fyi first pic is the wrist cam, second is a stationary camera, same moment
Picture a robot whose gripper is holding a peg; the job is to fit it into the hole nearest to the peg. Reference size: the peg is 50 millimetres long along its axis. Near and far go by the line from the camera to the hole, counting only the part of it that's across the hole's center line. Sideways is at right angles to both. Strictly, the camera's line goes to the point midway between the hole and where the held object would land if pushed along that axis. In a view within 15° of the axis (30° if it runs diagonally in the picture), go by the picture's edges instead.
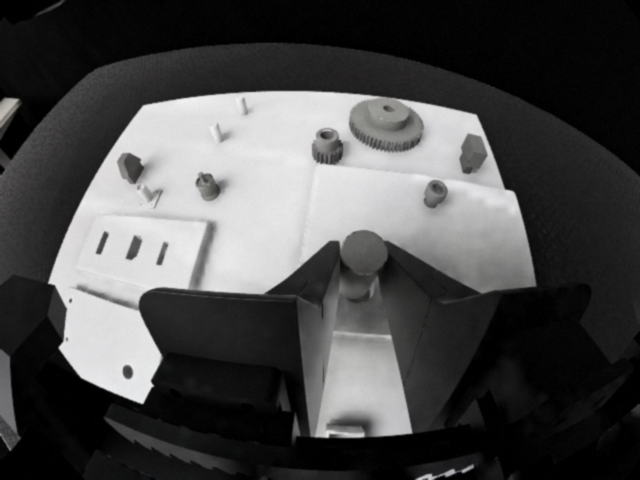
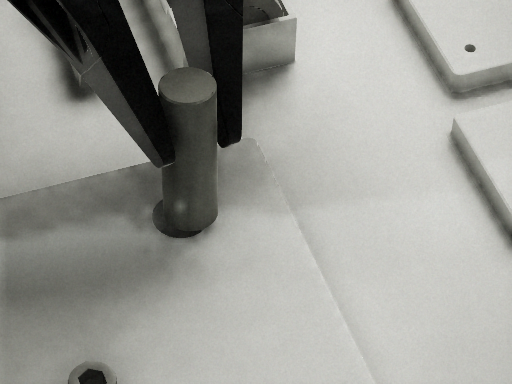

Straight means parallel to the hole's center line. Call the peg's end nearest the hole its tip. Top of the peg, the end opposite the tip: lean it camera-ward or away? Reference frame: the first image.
Away
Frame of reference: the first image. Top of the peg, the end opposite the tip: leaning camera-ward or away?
Camera-ward
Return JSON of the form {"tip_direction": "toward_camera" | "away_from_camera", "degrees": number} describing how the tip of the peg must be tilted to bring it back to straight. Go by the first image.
{"tip_direction": "toward_camera", "degrees": 4.7}
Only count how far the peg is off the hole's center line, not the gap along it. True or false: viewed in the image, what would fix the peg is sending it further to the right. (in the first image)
True
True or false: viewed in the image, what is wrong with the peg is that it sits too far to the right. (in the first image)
False
